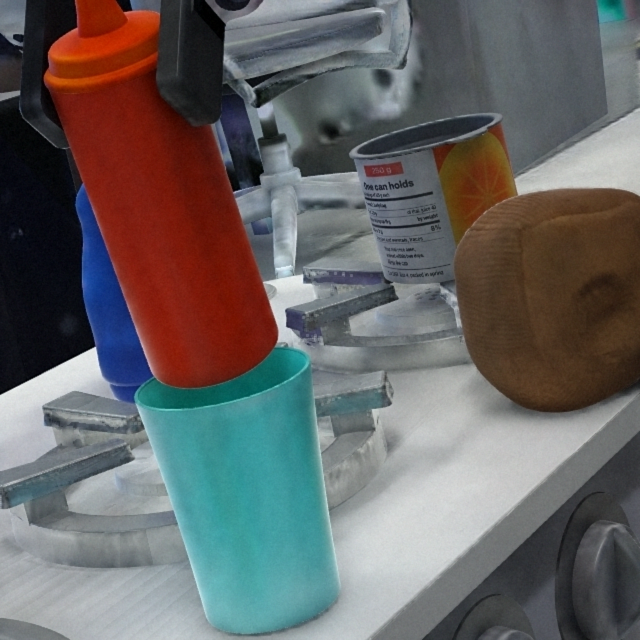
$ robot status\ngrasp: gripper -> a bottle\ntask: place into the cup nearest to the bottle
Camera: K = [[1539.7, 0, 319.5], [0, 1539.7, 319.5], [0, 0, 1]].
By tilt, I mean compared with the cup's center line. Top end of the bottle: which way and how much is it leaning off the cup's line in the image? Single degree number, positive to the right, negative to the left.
-5.5°

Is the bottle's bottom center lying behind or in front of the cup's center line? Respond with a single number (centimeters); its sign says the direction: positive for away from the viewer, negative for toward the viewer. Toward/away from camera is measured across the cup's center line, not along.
-0.01

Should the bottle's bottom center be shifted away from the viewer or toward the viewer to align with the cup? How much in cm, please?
away, 0.01 cm

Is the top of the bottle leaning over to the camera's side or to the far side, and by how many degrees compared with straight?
To the camera's side, 14.3 degrees.

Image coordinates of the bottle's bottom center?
(215, 351)

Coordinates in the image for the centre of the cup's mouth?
(222, 376)

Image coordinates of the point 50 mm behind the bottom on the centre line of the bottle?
(158, 188)

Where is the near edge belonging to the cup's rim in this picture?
(228, 401)

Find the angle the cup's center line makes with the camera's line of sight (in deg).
73.6 degrees

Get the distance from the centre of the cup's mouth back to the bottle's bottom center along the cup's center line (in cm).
0.72 cm

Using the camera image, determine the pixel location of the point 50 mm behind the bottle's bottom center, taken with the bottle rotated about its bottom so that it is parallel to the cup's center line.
(173, 170)

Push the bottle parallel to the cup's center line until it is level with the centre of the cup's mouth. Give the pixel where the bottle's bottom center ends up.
(221, 376)

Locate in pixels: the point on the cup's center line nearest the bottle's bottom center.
(216, 351)
